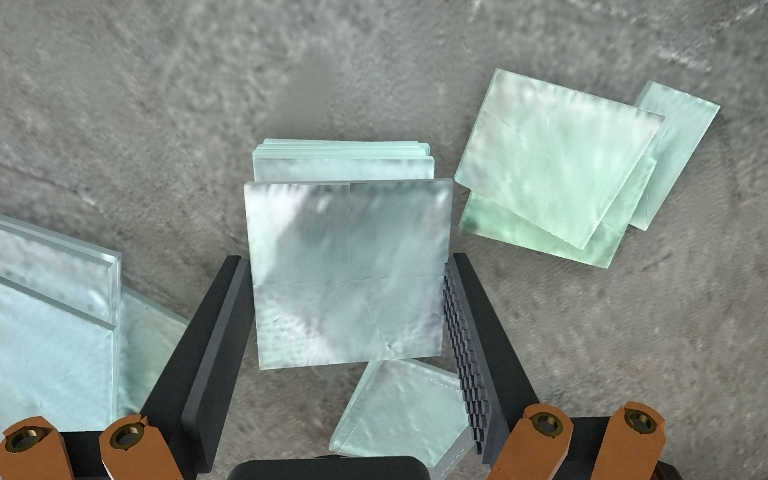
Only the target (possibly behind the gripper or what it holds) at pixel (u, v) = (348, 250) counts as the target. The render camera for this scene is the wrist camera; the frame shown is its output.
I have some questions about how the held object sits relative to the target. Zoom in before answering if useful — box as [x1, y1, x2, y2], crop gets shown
[180, 60, 570, 450]
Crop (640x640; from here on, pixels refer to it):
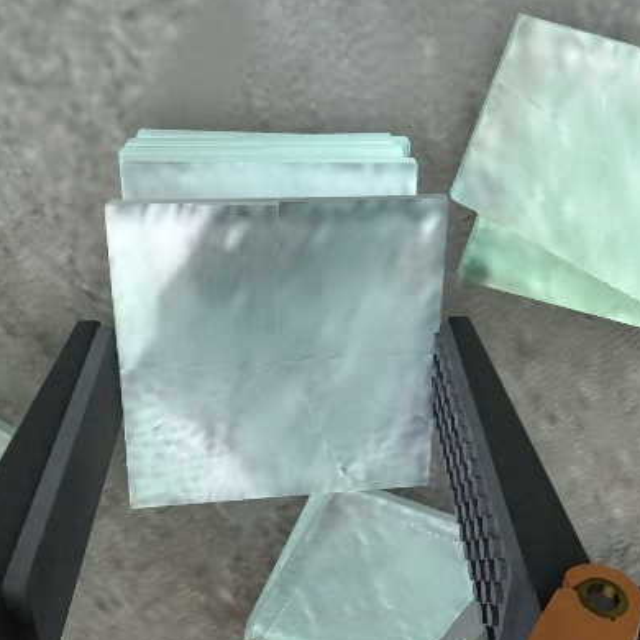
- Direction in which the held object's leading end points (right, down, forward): [-0.04, -0.38, 0.92]
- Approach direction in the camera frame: [-0.05, -0.45, 0.89]

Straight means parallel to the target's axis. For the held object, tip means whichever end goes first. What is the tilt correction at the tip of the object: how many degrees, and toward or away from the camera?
4.6° toward the camera

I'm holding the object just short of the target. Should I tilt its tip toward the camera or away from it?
Toward the camera.
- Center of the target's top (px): x=276, y=313

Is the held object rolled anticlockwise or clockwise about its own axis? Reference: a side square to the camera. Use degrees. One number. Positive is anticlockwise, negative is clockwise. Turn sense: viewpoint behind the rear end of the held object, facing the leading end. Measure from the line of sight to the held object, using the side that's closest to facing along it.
2.9
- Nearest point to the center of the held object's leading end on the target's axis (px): x=275, y=356
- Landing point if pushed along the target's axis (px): x=279, y=313
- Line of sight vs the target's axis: 28.3°
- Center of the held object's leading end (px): x=279, y=356

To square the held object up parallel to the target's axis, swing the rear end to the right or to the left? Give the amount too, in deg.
0.9° right
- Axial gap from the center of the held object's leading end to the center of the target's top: 18.5 mm
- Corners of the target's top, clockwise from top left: x=118, y=162, x=425, y=162, x=405, y=437, x=148, y=442
